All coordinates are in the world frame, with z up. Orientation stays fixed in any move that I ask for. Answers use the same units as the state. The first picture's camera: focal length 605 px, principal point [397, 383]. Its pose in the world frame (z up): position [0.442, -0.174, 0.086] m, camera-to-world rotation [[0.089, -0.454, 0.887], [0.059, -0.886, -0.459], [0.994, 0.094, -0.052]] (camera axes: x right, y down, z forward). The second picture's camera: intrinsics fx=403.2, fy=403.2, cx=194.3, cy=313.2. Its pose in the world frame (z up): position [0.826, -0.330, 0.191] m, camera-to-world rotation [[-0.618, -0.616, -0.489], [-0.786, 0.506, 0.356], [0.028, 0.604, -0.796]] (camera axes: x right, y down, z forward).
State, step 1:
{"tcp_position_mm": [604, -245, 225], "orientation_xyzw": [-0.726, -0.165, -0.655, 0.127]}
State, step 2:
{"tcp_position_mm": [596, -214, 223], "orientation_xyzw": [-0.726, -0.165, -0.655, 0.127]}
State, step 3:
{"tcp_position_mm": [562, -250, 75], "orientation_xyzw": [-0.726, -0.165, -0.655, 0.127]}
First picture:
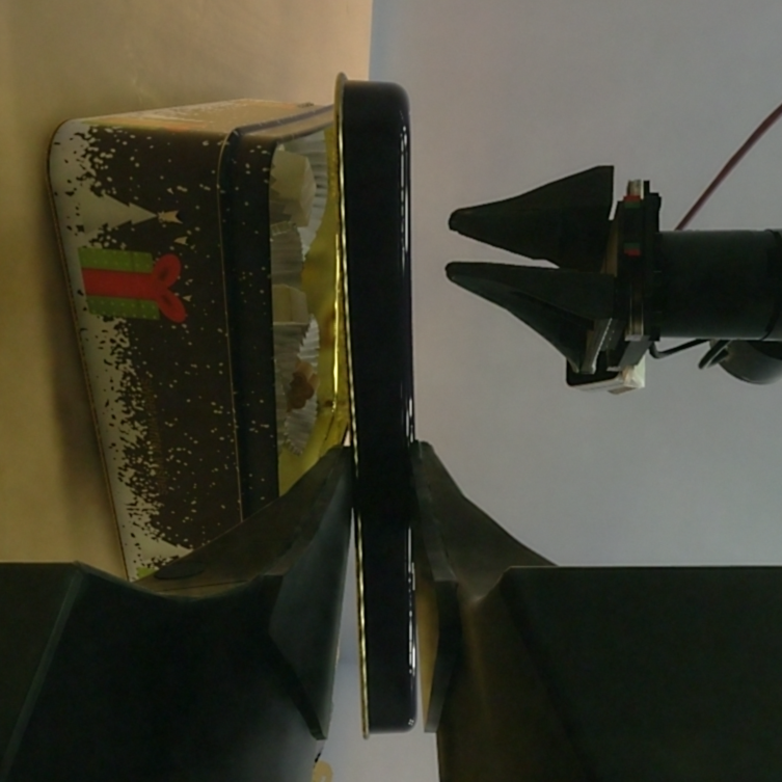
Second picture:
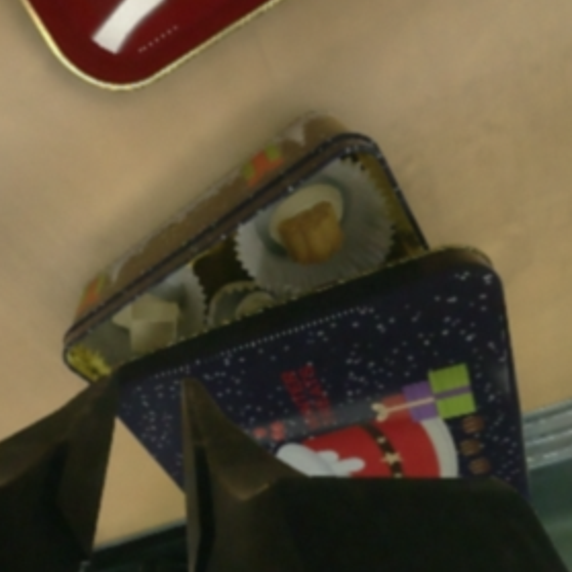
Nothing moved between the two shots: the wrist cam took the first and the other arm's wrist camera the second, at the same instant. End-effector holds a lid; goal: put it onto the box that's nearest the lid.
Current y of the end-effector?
-250
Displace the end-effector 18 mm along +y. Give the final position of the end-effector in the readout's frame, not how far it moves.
[562, -232, 75]
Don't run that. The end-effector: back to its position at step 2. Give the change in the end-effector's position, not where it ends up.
[34, 36, 148]
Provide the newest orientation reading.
[-0.726, -0.165, -0.655, 0.127]
